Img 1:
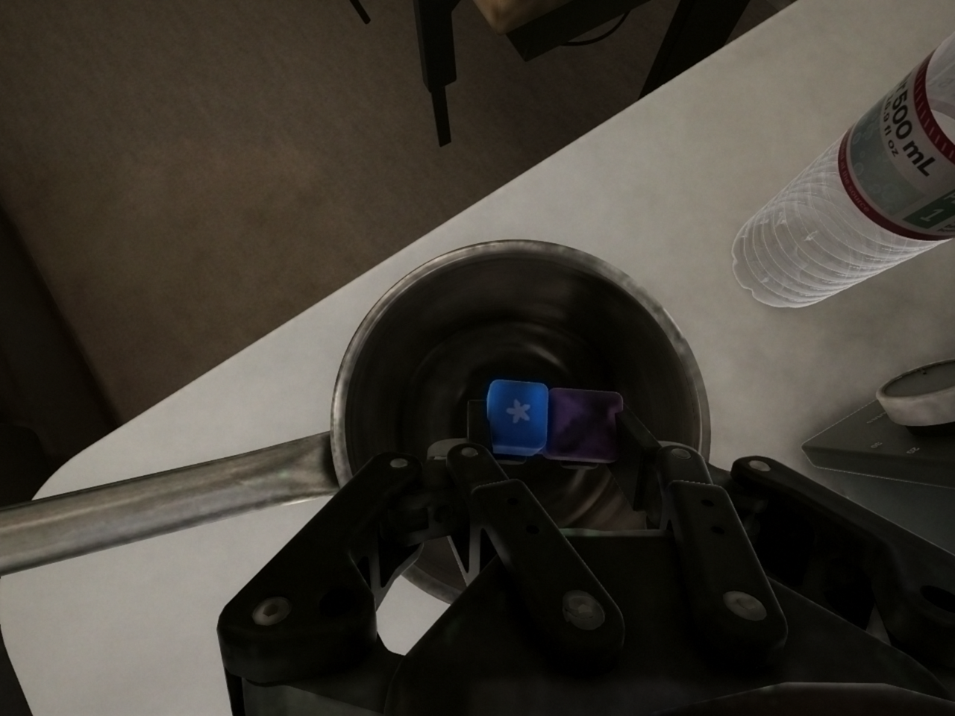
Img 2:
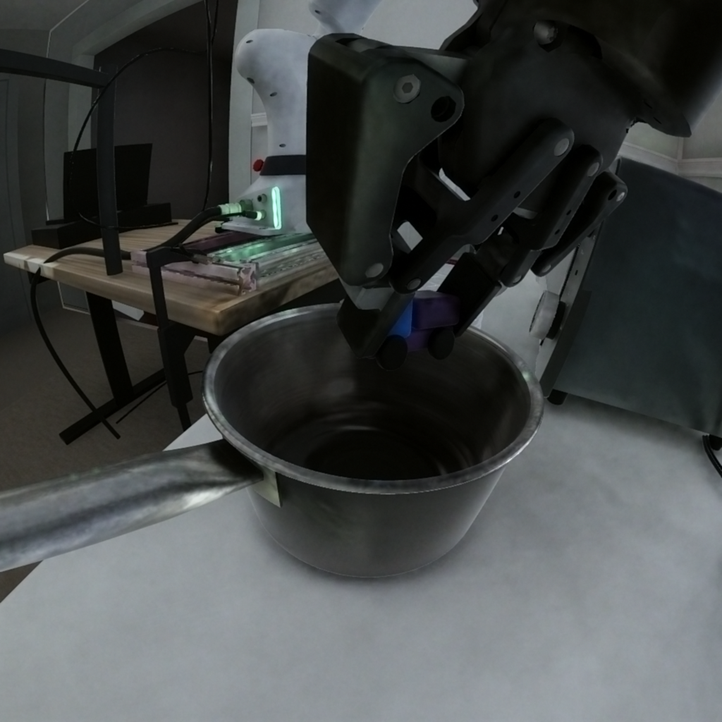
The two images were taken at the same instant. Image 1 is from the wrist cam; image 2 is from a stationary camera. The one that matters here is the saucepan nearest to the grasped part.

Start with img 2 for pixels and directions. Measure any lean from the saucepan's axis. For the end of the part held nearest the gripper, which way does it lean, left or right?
left
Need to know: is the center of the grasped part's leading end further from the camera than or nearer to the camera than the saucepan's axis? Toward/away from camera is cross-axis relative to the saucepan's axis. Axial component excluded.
Nearer
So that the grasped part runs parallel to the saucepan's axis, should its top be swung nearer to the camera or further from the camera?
Nearer
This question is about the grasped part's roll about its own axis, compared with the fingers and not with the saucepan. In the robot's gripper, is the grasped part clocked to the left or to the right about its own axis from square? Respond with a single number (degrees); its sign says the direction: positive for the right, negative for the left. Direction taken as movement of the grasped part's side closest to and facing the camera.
-4
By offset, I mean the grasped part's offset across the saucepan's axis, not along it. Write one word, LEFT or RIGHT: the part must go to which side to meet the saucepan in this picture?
LEFT
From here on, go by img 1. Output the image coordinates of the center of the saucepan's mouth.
(519, 413)
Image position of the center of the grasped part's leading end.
(540, 433)
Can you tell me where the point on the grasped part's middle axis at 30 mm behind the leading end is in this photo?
(556, 416)
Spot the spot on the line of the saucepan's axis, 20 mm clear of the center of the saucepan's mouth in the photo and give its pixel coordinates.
(522, 408)
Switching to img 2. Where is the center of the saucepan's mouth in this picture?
(375, 360)
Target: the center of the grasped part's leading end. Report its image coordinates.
(401, 357)
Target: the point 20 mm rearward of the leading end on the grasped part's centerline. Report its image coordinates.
(404, 313)
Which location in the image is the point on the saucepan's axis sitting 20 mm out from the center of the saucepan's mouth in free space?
(378, 319)
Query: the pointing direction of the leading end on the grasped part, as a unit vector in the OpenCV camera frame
[-0.02, 0.94, 0.33]
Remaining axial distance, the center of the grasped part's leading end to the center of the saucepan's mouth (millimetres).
3 mm
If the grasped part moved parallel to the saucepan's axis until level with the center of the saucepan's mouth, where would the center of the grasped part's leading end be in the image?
(401, 363)
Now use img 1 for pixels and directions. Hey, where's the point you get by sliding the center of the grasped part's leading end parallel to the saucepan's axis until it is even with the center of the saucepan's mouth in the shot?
(539, 434)
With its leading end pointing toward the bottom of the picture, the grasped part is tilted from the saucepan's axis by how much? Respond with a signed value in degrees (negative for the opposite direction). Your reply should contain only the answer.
+9
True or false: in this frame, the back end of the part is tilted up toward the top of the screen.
True
